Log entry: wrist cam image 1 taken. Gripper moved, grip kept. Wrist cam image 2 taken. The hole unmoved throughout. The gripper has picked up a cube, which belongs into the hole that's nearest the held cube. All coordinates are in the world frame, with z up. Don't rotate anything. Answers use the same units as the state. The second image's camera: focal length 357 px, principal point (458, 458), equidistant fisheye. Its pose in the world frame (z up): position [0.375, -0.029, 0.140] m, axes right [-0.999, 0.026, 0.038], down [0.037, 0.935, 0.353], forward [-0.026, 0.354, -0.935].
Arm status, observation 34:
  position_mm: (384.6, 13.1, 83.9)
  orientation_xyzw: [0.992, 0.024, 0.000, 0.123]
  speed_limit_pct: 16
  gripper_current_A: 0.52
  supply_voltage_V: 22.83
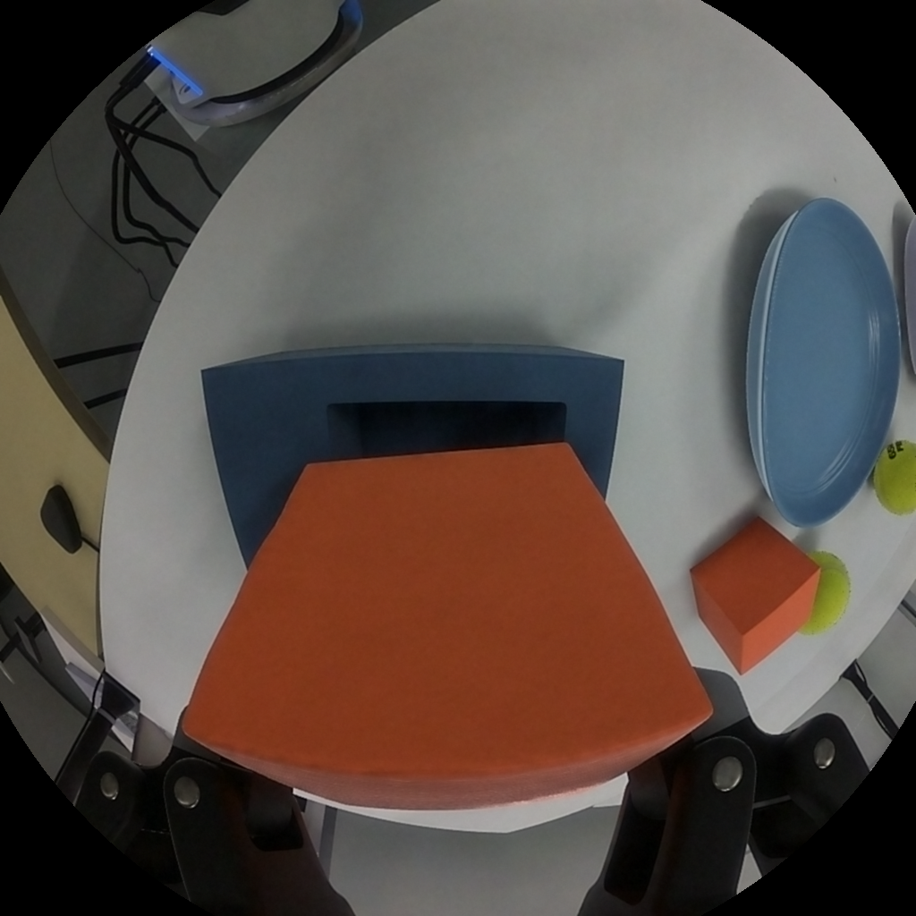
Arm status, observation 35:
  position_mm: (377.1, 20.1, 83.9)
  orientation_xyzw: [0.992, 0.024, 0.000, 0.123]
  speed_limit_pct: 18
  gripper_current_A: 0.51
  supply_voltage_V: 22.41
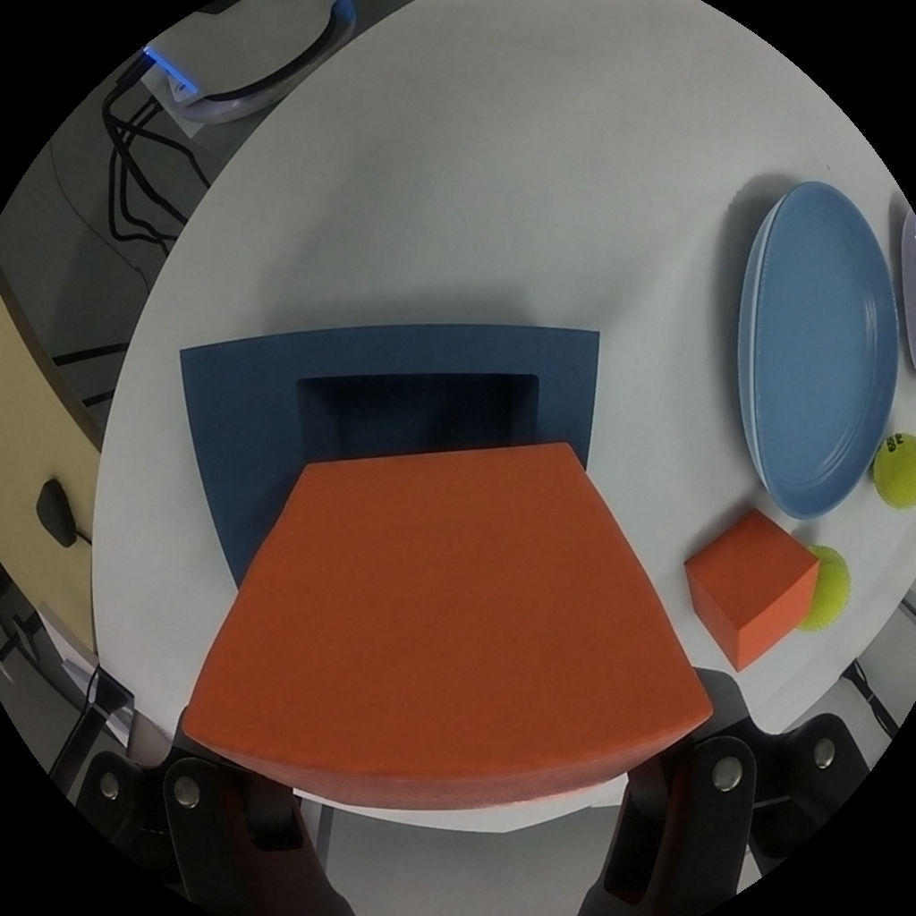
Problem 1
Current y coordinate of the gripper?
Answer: 20.1 mm
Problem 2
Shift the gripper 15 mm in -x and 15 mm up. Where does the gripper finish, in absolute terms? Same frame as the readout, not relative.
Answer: (362.1, 20.1, 98.9)
